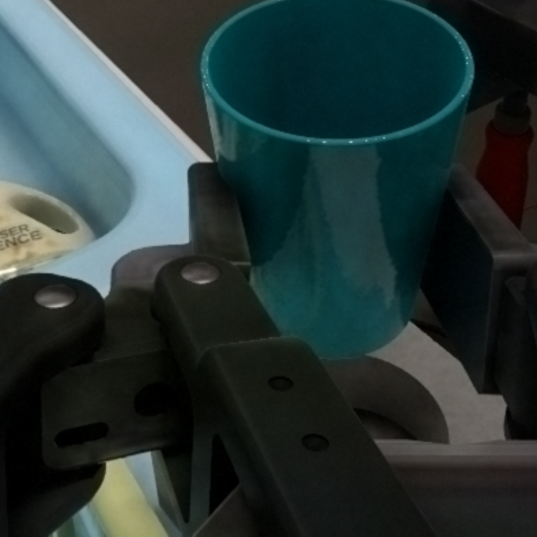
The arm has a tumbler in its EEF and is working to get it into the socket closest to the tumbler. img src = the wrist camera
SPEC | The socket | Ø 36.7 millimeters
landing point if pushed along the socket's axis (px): [326, 389]
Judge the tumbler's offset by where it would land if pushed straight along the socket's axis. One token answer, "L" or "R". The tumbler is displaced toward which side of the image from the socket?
L
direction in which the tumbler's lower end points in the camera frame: [0.10, 0.79, 0.60]
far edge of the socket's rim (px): [352, 353]
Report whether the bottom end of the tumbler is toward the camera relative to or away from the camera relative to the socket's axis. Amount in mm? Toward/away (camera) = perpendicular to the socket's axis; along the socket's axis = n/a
away, 8.6 mm
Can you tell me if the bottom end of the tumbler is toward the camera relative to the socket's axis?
no
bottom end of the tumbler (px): [328, 293]
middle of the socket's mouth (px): [351, 429]
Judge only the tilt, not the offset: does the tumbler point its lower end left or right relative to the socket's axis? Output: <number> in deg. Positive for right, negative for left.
0
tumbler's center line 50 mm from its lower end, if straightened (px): [332, 74]
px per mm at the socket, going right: 5.3
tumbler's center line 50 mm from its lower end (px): [333, 74]
